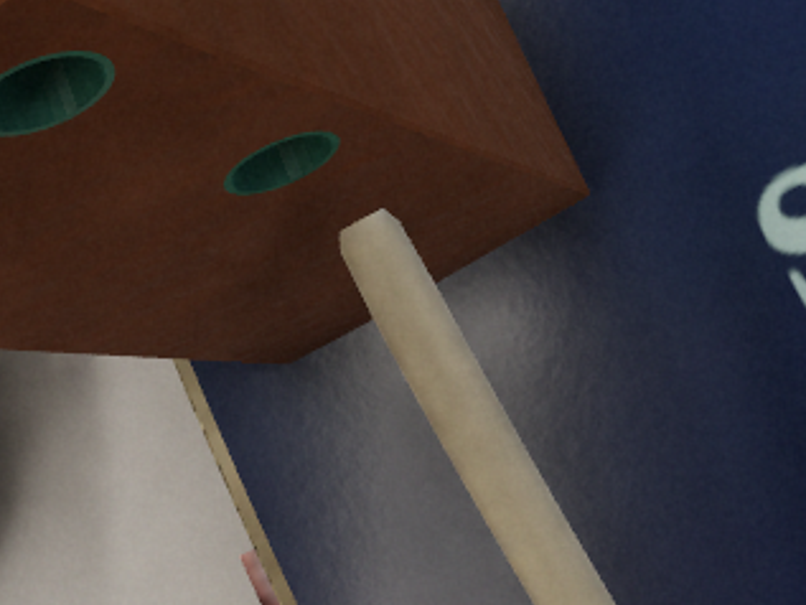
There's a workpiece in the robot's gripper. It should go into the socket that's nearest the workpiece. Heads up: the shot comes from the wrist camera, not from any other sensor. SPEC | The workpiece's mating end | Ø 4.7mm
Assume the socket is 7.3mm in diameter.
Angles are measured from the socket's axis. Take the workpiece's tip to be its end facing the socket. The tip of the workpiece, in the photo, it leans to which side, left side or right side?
left

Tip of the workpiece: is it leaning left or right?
Left.

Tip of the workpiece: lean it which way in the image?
Right

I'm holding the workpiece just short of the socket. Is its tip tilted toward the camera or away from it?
Toward the camera.

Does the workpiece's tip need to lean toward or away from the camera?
It needs to lean away from the camera.

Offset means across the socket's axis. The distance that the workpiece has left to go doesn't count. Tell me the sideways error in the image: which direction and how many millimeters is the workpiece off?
Right, 3.4 mm

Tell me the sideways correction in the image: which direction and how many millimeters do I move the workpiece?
Left, 3.4 mm

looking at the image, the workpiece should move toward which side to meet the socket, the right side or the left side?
the left side
